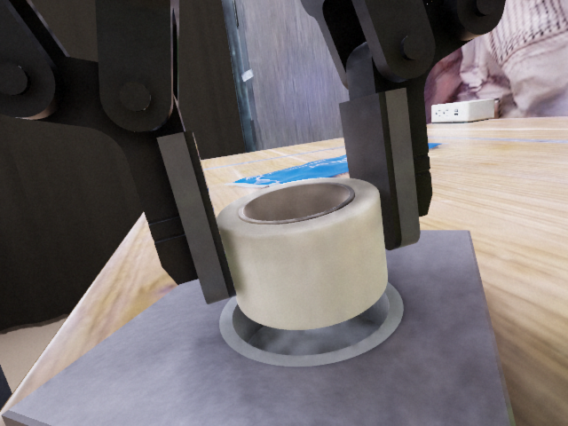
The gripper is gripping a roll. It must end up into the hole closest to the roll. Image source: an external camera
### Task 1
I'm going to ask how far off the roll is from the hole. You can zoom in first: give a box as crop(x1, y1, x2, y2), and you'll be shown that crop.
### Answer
crop(140, 116, 450, 426)
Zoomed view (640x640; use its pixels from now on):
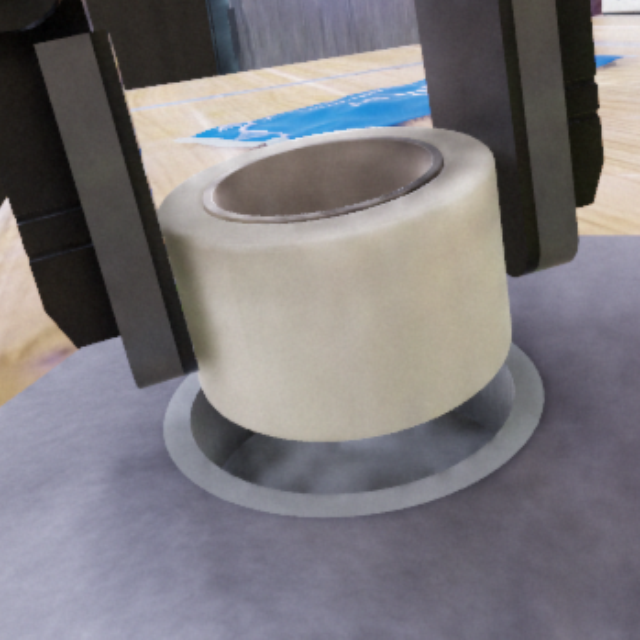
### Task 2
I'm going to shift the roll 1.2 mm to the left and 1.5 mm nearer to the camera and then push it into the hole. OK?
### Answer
No. Tilt the roll's top 3° to the right and 4° further from the camera, pivoting on its bottom. Then make that move, and push it straight in.
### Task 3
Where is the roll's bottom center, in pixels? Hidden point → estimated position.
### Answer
(351, 341)
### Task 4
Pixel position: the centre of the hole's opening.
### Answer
(348, 387)
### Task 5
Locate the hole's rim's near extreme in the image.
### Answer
(361, 492)
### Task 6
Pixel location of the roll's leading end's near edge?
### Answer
(366, 441)
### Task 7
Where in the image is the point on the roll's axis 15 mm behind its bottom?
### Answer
(332, 235)
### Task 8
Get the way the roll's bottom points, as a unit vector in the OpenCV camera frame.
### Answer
[0.18, 0.93, 0.32]
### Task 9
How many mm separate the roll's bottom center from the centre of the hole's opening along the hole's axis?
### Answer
5.6 mm
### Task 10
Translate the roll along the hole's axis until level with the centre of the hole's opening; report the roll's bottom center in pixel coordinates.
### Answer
(356, 380)
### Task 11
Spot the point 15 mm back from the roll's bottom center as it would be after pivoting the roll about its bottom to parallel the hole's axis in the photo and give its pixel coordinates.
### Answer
(337, 231)
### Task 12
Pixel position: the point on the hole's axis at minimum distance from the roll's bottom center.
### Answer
(343, 348)
